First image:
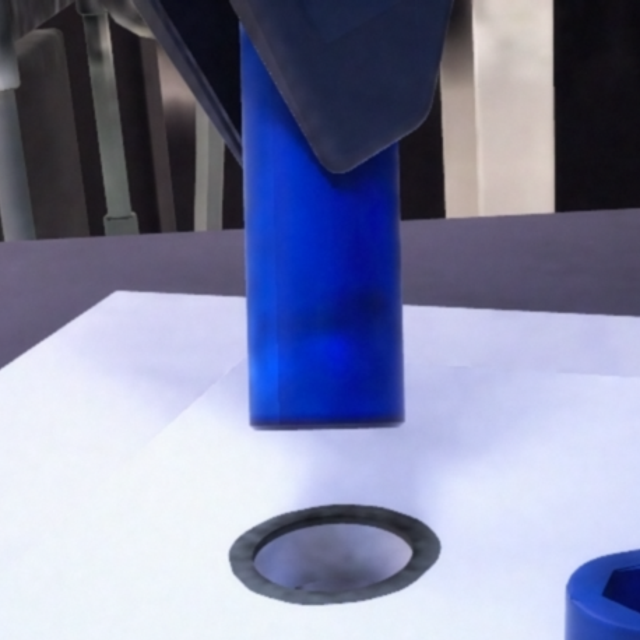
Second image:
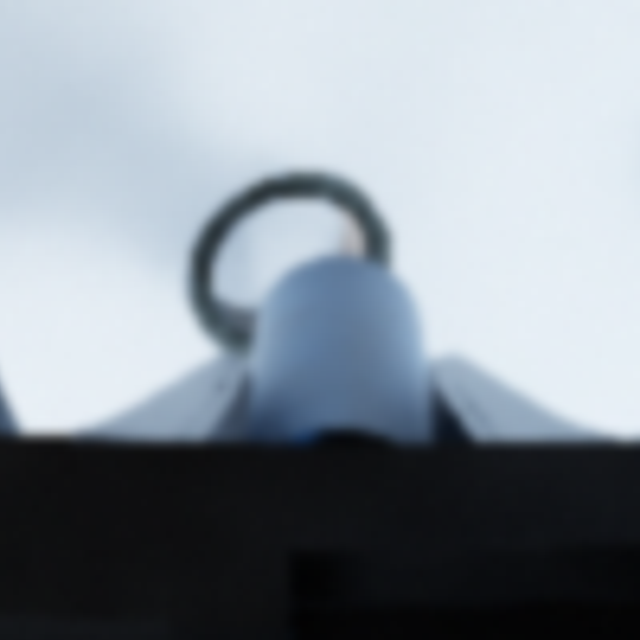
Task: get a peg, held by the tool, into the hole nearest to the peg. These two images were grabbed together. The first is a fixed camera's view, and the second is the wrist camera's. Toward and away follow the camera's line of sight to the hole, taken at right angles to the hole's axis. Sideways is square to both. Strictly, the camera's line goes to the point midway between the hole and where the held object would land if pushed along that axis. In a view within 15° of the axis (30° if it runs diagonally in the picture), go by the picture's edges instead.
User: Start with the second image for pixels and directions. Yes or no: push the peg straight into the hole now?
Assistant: No. Swing the peg's back end 10° right and 21° away from the camera, pivoting on its leading end. Then slide it straight in.
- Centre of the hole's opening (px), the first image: [332, 551]
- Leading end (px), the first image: [327, 428]
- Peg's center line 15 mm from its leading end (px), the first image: [323, 282]
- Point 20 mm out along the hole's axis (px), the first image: [319, 375]
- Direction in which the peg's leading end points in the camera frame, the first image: [0.02, 1.00, -0.01]
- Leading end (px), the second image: [339, 330]
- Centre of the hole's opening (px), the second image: [290, 271]
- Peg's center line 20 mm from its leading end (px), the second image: [339, 398]
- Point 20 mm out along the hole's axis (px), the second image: [358, 362]
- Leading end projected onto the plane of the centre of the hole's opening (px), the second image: [292, 268]
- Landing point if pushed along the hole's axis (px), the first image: [336, 551]
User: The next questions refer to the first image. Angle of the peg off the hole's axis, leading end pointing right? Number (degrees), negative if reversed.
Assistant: -3
